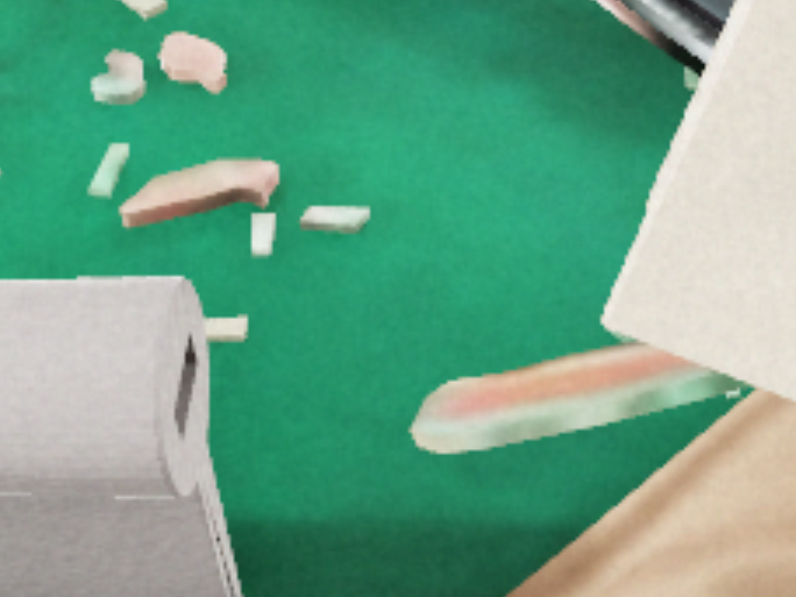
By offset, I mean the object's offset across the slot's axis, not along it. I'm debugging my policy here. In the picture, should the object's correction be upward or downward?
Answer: Upward
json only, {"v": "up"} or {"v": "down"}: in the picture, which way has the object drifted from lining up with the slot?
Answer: {"v": "down"}
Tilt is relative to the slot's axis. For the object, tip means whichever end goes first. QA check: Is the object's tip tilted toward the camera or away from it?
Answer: The tip is tilted 8° away from the camera.
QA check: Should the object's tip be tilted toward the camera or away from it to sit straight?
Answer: The tip should be tilted 8° toward the camera.
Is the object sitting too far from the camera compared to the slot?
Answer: Yes
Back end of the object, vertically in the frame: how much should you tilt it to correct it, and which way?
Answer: 13°, down
